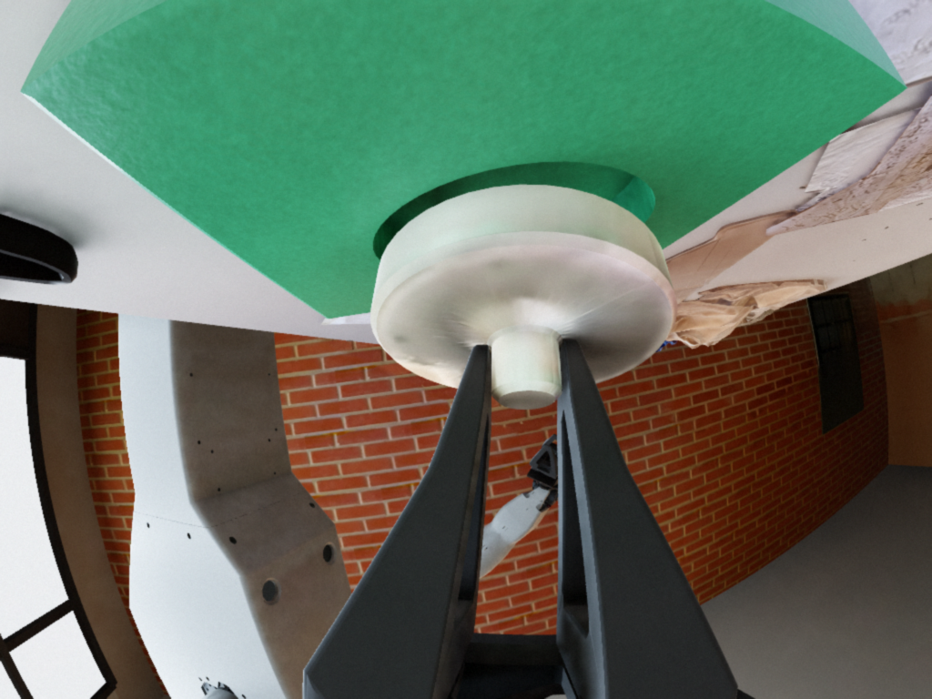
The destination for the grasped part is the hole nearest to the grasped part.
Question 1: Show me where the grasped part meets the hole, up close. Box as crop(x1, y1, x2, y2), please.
crop(230, 70, 770, 610)
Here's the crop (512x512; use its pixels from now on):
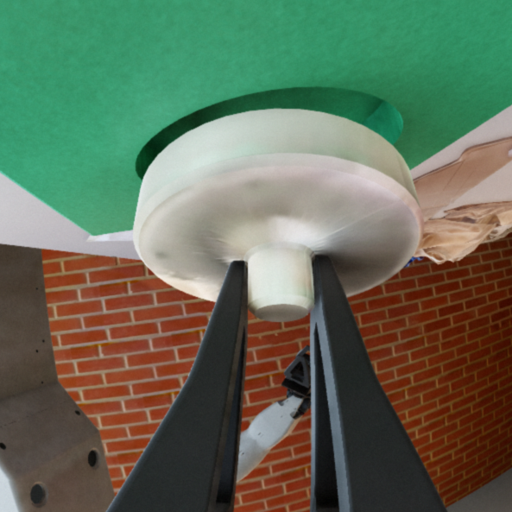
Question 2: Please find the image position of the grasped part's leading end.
(277, 210)
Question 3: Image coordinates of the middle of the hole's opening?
(271, 156)
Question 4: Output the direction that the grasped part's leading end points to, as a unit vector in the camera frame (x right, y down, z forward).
[0.03, -0.89, 0.45]
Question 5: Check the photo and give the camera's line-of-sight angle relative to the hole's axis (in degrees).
70°
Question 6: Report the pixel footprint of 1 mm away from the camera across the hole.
1.3
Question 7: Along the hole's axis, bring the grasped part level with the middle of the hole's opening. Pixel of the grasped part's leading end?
(267, 157)
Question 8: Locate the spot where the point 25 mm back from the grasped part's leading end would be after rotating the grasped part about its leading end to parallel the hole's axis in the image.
(293, 308)
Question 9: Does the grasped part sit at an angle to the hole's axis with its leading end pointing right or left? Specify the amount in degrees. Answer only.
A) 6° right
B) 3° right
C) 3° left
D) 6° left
A
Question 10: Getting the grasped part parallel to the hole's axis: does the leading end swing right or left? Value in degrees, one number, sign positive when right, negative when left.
-6
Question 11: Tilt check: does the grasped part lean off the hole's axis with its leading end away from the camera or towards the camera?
Away
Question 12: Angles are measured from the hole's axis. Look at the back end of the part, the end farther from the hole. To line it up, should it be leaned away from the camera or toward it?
Away
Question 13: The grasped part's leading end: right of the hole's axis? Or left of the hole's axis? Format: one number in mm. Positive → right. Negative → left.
-1
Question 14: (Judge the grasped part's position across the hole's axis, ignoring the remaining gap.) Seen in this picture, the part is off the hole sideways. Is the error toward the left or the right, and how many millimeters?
Toward the left, 1 mm
